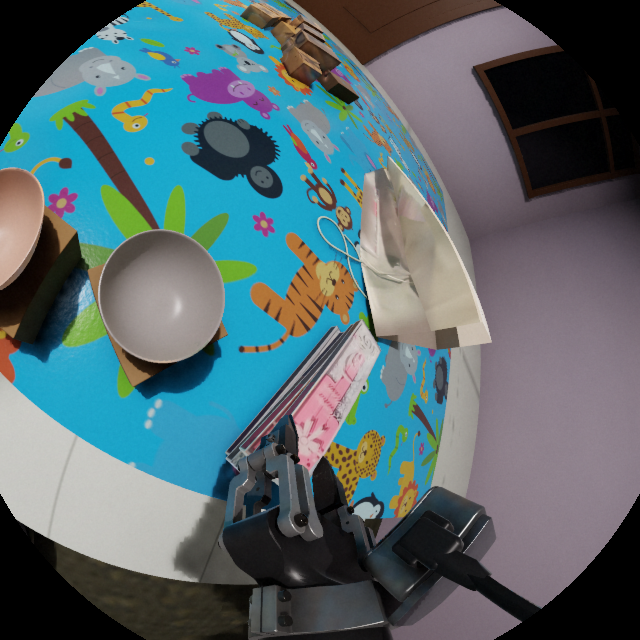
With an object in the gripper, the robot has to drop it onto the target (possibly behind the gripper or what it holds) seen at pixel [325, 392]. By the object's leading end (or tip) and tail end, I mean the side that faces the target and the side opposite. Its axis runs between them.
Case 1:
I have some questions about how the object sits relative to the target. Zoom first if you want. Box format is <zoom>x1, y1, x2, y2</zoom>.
<zoom>150, 210, 460, 520</zoom>
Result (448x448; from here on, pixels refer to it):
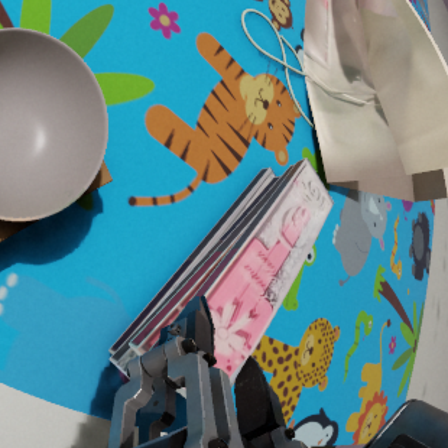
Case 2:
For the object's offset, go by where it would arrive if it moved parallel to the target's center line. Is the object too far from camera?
No
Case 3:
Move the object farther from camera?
Yes
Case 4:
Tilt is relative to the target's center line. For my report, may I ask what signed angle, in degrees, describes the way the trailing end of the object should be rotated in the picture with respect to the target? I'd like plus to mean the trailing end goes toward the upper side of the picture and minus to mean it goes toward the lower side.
-10°
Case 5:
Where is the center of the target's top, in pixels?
(253, 263)
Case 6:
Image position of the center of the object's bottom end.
(259, 263)
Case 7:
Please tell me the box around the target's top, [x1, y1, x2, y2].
[136, 162, 322, 396]
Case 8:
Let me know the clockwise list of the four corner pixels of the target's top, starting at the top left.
(301, 162), (322, 207), (184, 396), (136, 349)
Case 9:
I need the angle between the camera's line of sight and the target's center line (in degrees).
47 deg
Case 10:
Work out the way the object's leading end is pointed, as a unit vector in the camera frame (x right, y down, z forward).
[-0.70, 0.33, 0.63]
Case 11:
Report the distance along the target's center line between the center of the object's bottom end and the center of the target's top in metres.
0.0151 m
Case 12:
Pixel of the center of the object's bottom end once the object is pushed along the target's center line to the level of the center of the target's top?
(243, 262)
